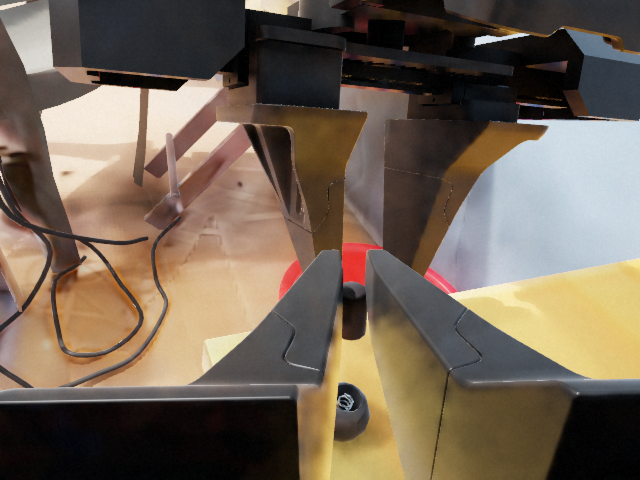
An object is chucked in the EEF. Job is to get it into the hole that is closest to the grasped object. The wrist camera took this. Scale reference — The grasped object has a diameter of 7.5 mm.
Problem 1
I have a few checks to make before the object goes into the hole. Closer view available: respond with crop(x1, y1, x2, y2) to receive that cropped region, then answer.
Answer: crop(240, 200, 520, 480)
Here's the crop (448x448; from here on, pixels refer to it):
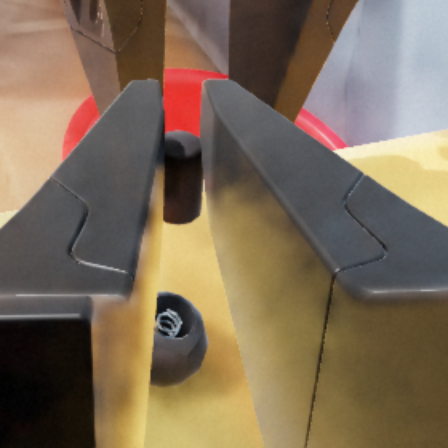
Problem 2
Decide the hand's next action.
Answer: Tilt the object's rear end 14 deg to the right and 4 deg nearer to the camera, pivoting on its lower end. Move the object 5.5 mm to the right and 8.8 mm further from the camera. Then push it straight in.
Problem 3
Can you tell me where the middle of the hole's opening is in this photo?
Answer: [171, 316]
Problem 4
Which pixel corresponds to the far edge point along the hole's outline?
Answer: [177, 298]
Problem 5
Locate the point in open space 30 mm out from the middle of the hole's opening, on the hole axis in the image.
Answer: [213, 210]
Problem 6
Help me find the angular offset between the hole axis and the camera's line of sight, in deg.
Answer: 38
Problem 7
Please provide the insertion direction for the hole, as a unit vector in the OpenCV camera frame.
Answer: [-0.20, 0.79, 0.58]
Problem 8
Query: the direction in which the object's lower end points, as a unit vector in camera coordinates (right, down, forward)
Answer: [0.00, 0.88, 0.47]
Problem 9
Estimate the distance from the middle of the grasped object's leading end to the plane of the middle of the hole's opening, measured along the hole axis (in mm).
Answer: 35.7
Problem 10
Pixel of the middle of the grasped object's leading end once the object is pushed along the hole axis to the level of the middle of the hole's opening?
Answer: [130, 341]
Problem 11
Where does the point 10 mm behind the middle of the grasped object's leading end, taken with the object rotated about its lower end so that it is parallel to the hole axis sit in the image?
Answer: [193, 164]
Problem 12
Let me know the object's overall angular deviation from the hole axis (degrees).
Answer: 14
